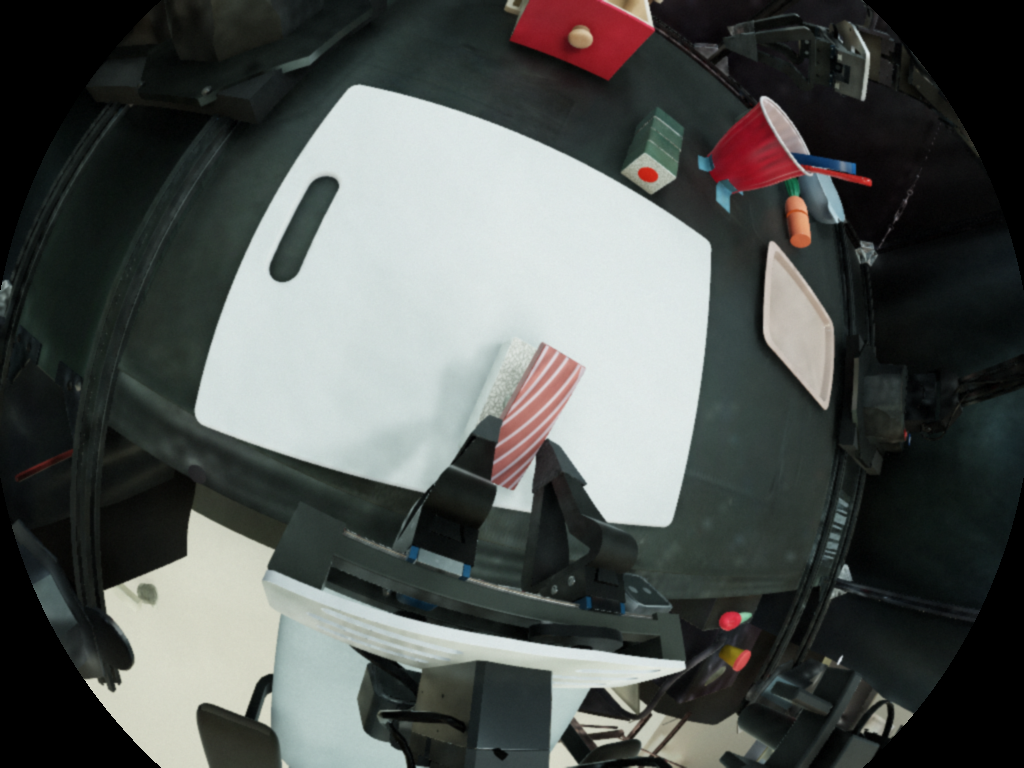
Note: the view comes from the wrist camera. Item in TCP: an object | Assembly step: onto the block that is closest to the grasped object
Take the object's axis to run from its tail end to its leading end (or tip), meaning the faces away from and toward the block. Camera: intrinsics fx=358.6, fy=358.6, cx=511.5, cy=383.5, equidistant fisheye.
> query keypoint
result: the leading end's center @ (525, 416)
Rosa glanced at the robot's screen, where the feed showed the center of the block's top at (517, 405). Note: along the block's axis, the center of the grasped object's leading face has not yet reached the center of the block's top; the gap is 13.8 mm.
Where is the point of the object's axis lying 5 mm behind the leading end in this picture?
(527, 419)

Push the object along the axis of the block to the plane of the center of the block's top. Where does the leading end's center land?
(516, 415)

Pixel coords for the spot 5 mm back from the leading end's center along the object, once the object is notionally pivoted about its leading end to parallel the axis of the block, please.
(529, 416)

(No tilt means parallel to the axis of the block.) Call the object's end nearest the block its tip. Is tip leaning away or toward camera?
away

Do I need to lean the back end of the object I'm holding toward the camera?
No.

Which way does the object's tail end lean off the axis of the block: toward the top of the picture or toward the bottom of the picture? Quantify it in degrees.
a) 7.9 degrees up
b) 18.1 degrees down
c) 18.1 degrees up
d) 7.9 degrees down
b

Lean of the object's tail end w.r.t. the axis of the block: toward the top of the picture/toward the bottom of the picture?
down

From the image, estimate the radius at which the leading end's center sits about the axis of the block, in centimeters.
0.55 cm
